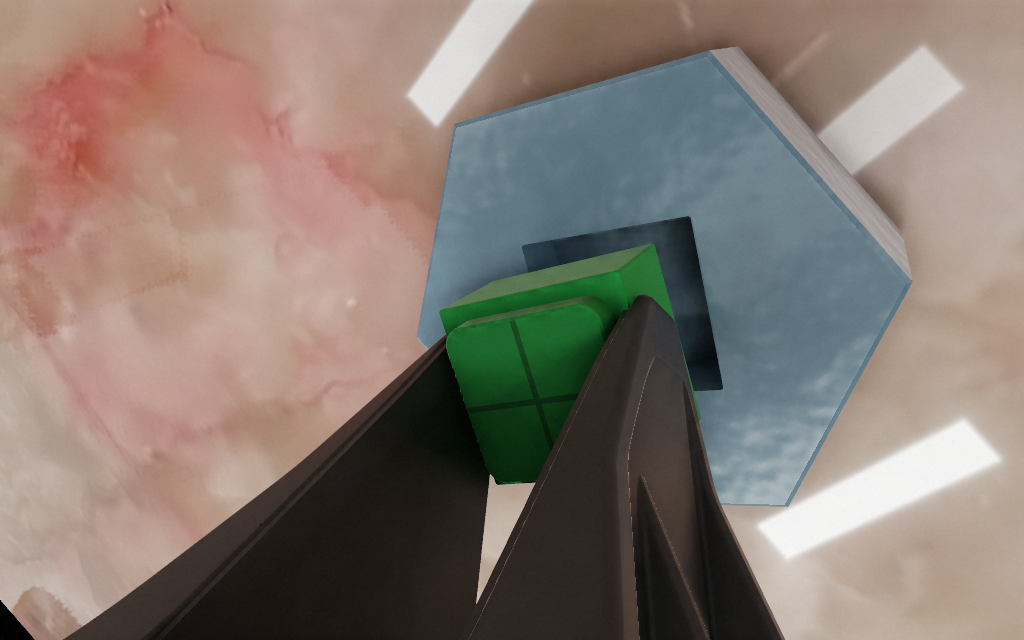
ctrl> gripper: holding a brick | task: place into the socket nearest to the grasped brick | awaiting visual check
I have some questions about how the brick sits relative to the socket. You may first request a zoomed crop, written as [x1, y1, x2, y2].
[410, 130, 850, 570]
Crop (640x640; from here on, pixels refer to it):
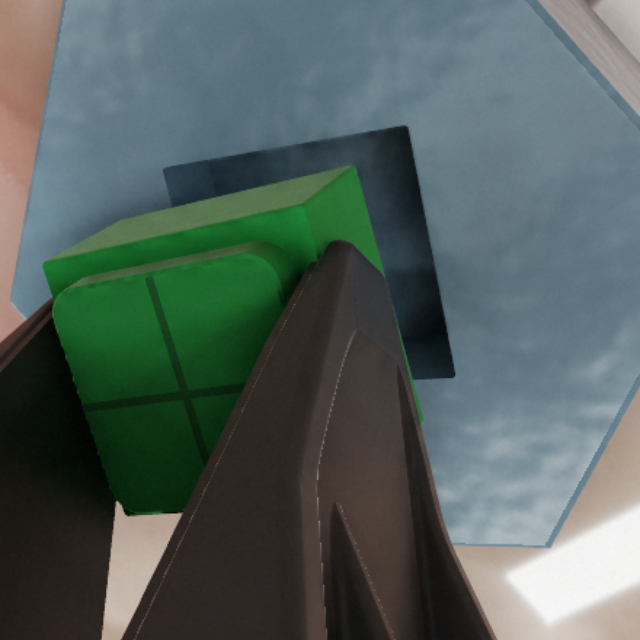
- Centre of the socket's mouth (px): [305, 269]
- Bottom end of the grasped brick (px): [265, 317]
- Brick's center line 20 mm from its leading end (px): [201, 379]
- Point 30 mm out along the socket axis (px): [221, 369]
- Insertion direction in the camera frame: [0.42, -0.35, 0.84]
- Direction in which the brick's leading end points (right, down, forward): [0.44, -0.30, 0.85]
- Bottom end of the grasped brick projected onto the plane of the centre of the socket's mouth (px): [289, 288]
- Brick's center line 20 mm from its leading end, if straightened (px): [204, 389]
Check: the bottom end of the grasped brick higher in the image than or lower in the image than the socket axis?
Lower
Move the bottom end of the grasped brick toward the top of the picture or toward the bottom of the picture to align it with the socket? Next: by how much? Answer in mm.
Up, 3 mm
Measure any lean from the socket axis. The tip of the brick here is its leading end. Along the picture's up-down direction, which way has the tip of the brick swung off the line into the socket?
Downward
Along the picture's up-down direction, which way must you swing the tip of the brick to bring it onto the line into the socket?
Upward
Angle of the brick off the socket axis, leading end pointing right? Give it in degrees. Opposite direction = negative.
1
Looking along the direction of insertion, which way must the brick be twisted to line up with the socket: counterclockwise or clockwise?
clockwise
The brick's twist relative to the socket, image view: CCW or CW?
CCW
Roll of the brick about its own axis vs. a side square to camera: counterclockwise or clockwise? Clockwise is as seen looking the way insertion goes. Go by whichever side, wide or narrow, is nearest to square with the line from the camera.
Clockwise
